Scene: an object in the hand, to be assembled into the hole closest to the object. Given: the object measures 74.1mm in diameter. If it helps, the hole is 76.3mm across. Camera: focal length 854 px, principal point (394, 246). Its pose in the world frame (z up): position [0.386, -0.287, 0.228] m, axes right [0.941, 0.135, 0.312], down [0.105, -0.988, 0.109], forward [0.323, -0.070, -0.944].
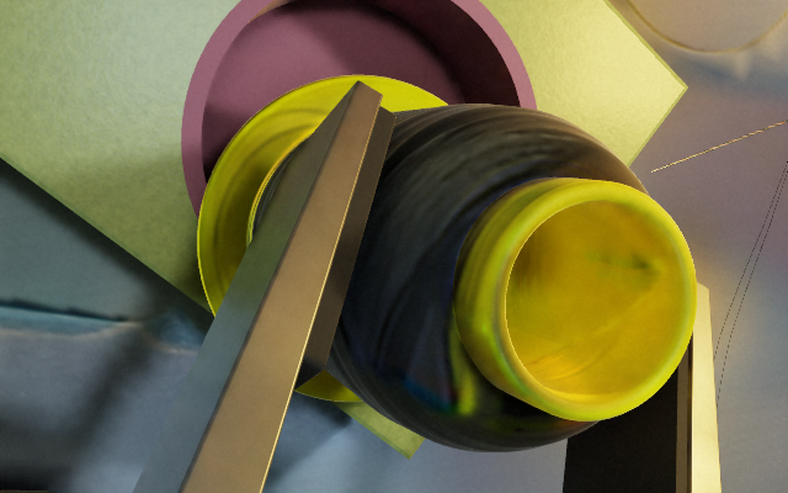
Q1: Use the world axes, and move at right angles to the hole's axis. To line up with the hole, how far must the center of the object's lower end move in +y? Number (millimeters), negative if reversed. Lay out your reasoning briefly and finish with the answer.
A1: Move down in the image ≈ -21.5 mm, along [-0.04, -1.00, 0.00]
Move away from the camera ≈ -1.3 mm, along [1.00, -0.04, 0.00]
y: -21.5 × -1.0 + -1.3 × -0.04 = 21.6 mm
Answer: 21.6
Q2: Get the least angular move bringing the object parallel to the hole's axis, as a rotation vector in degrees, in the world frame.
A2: [2, 0, 0]
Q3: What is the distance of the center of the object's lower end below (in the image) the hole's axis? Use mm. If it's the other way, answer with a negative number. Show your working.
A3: Leading end at (363, 240), hole at (372, 146)
Gap along the axis ≈ 1.3 mm
Pushed straight in, it lands at (361, 240)
Its miss has a component of 94.4 px down in the image
Scale that way ≈ 4.4 px/mm
Offset = 94.4 / 4.4 = 21.5 mm
Answer: 21.5
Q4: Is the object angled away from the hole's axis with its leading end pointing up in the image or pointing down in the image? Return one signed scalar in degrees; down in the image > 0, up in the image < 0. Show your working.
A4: Leading end at (363, 240)
50 mm back along its center line: (445, 262)
If it were straight, that would be at (443, 270)
The difference has a component of 8.4 px up in the image
At about 5.8 px/mm, that's 8.4 / 5.8 = 1.4 mm
Its rear end leans asin(1.4 / 50) = 2° that way, so its leading end points down in the image
Answer: 2
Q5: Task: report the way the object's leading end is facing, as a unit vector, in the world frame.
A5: [0.00, -0.03, -1.00]
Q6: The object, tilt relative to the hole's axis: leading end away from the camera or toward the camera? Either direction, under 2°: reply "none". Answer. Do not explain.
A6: none
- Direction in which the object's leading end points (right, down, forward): [-0.32, -0.08, 0.95]
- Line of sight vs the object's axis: 17°
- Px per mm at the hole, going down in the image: 4.4
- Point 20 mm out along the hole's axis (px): (400, 146)
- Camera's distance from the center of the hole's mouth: 19.5 cm
